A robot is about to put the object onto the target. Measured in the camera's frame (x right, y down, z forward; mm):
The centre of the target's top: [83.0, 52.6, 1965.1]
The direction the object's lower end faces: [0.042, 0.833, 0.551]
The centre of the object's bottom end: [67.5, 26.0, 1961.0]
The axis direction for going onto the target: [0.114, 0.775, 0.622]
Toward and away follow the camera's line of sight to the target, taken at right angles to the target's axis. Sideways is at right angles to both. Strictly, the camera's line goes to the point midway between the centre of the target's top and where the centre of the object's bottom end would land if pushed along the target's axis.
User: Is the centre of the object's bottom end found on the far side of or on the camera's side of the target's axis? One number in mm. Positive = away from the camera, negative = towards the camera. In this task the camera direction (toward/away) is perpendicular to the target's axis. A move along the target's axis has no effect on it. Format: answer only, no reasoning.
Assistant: 14

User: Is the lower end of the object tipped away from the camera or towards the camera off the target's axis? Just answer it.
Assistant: Towards

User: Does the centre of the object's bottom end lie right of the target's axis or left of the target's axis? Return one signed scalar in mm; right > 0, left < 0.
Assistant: -12

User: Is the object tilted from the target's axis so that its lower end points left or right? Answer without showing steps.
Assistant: Left
